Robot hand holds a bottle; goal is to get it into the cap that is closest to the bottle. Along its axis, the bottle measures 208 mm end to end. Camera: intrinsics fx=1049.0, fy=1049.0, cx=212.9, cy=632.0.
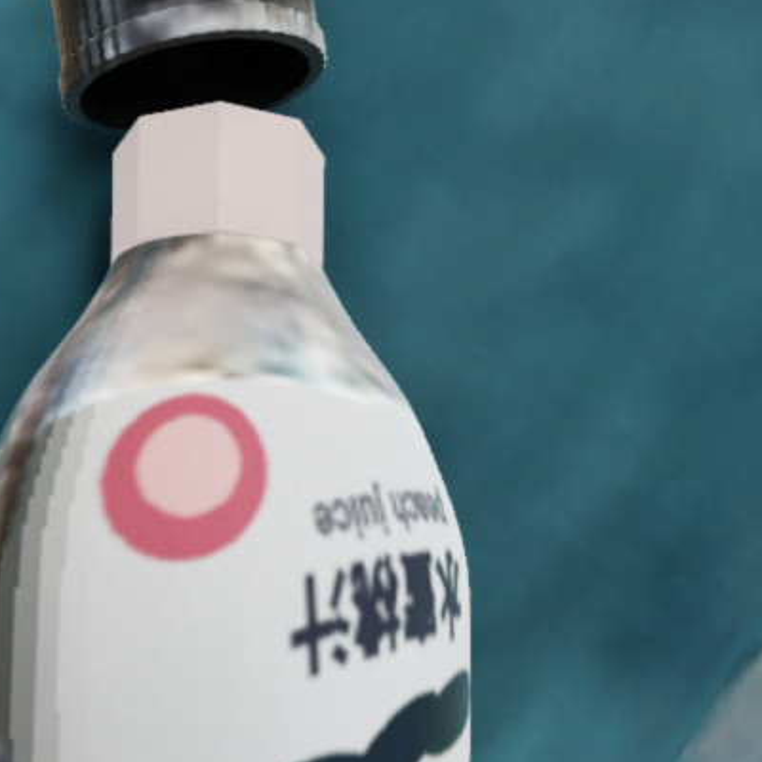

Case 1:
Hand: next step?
Swing the bottle's tail end 9 degrees right and 9 degrees away from the camera, pivoting on its leading end. Shift the bottle 1.8 mm left and 7.1 mm towards the camera. Then push it straight in.
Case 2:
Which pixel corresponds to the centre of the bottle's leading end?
[218, 154]
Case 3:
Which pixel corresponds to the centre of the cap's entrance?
[194, 89]
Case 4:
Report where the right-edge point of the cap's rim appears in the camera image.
[311, 67]
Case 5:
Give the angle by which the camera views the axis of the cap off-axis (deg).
71 degrees
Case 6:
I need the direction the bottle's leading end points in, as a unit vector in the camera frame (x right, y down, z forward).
[0.01, -1.00, 0.00]
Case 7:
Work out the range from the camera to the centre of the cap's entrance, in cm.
14.9 cm
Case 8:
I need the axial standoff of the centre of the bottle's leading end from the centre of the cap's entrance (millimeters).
6.2 mm
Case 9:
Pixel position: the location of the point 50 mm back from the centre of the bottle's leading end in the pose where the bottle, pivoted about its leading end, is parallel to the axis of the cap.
[274, 525]
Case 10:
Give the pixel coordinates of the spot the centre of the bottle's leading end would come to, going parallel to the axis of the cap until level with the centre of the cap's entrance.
[211, 105]
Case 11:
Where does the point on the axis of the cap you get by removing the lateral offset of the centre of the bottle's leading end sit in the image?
[202, 140]
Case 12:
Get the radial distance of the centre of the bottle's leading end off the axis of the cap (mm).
7.4 mm
